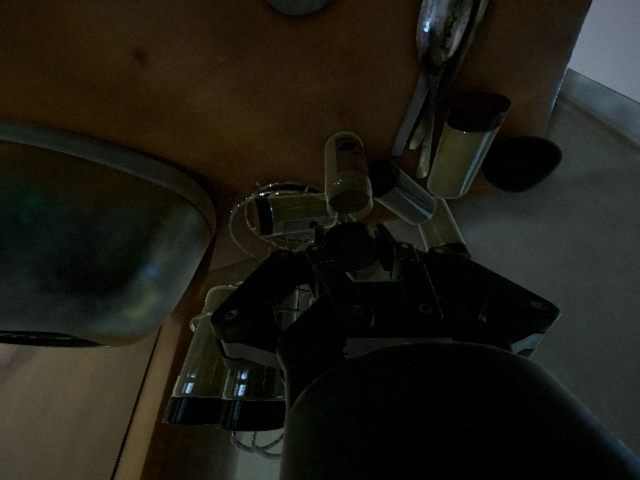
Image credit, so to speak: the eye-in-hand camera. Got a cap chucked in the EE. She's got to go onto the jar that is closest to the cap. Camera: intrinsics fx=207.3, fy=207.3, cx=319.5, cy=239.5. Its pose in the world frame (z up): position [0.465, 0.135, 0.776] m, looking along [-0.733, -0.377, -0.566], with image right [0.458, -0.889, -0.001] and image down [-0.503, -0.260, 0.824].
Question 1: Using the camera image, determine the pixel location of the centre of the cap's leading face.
(349, 242)

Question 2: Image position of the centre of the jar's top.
(348, 200)

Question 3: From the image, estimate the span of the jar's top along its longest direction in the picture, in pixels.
42 px

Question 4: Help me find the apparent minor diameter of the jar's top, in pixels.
29 px

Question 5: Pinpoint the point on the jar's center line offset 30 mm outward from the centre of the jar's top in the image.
(351, 226)

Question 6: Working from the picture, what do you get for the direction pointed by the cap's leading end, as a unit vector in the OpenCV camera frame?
[-0.02, -0.71, 0.70]

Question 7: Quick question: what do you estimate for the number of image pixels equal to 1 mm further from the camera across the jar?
0.8

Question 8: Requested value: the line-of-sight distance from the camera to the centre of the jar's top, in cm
19.4 cm

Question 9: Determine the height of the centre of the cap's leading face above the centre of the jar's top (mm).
45.0 mm

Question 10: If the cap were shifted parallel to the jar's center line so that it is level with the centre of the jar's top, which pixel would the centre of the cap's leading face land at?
(345, 202)

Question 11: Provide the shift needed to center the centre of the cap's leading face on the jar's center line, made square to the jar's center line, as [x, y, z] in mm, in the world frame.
[3.3, -1.3, 0.0]

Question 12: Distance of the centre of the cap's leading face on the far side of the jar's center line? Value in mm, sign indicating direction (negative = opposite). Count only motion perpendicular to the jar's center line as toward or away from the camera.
1.8

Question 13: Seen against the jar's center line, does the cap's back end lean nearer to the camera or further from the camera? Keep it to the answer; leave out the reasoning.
Nearer

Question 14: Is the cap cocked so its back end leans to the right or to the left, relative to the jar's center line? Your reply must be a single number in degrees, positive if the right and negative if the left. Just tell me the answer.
3

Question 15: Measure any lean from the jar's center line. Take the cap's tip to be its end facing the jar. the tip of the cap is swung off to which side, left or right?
left

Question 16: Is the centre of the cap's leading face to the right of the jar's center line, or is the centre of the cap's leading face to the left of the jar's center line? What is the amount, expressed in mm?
Left, 3.0 mm

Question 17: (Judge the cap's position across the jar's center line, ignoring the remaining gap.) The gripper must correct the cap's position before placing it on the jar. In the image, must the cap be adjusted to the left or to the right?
To the right
